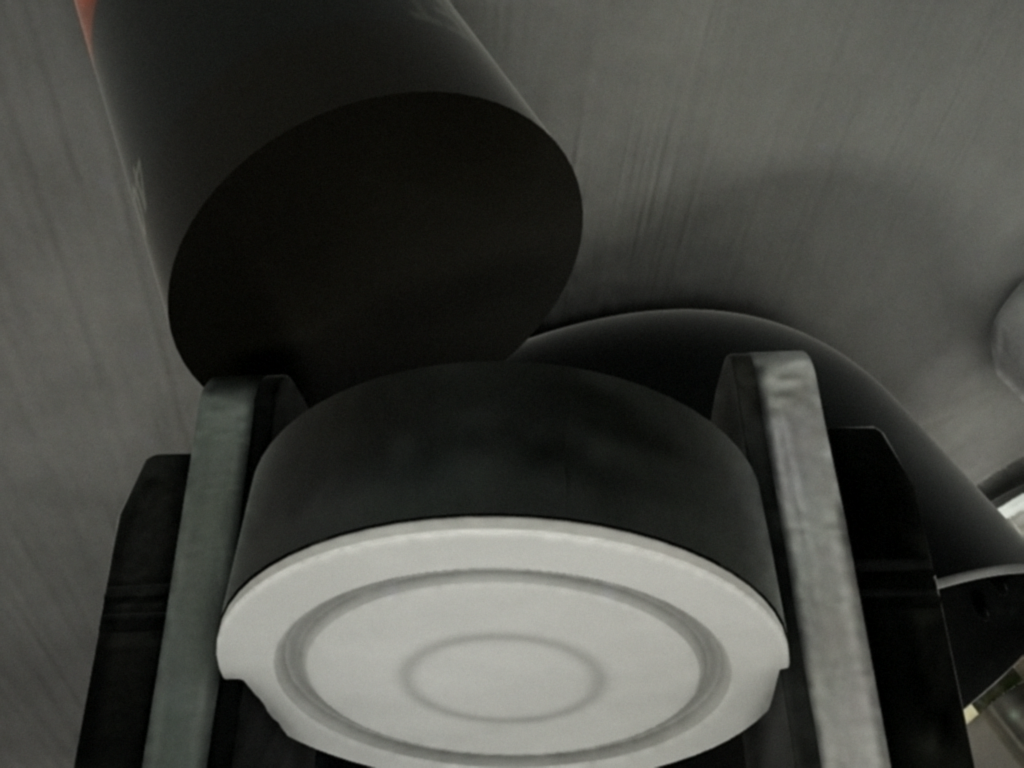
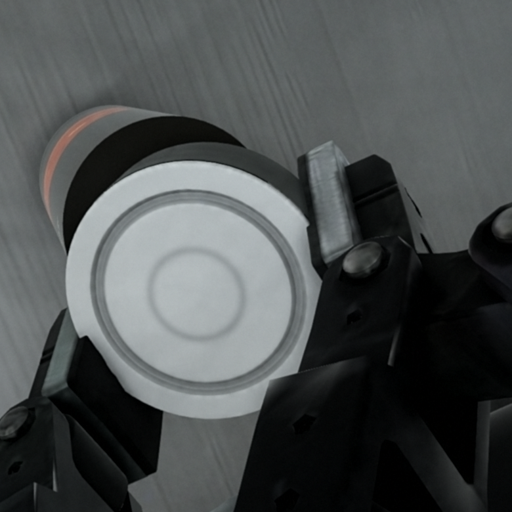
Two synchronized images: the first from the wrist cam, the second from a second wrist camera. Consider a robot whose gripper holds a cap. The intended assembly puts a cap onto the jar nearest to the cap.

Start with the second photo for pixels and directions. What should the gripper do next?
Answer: Tilt the cap's back end 23.4 deg to the right and 8.9 deg toward the top of the picture, pivoting on its leading end. Move the cap 1.2 mm to the left and 3.0 mm toward the top of the picture. Then guide it straight on.
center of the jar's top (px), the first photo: (391,284)
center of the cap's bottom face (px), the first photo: (506,531)
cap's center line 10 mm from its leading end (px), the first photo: (503,647)
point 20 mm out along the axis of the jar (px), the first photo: (473,442)
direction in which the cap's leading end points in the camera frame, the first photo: [0.02, -0.75, 0.66]
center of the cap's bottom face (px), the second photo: (211,266)
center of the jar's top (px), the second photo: (171,224)
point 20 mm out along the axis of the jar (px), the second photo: (194,241)
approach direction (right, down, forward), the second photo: [-0.19, -0.12, 0.97]
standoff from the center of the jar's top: 27.1 mm
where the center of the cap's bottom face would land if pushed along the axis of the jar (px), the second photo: (177,239)
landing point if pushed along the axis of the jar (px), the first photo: (392,308)
